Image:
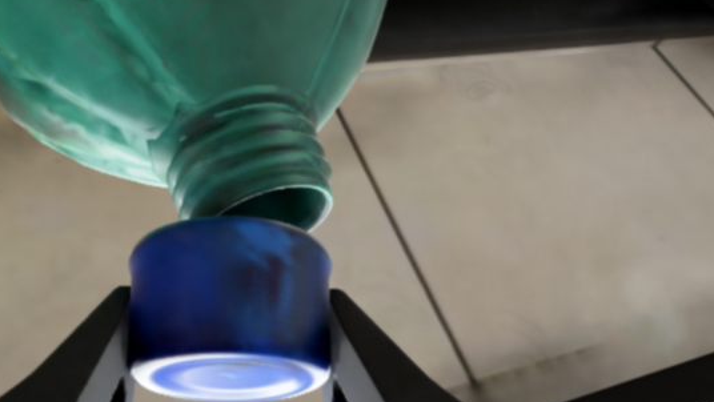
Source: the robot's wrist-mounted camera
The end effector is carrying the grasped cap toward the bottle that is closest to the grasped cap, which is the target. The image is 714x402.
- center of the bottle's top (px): (266, 224)
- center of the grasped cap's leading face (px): (230, 260)
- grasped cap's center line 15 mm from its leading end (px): (229, 347)
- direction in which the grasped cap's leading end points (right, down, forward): [0.02, -0.83, 0.56]
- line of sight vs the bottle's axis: 66 degrees
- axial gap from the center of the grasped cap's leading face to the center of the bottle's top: 6.8 mm
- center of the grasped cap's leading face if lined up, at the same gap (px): (278, 256)
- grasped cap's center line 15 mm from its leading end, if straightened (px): (257, 343)

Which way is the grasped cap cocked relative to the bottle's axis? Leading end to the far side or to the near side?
far side

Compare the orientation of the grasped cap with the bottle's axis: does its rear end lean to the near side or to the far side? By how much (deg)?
3 degrees to the near side

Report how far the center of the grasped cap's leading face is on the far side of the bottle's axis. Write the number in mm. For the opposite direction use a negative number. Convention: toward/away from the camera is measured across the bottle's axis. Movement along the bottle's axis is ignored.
-5.5

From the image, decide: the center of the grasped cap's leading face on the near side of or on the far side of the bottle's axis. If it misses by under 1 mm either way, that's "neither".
near side

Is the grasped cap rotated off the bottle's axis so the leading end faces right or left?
right

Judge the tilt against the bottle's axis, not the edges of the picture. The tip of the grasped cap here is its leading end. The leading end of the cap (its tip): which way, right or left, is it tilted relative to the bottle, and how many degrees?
Right, 17°
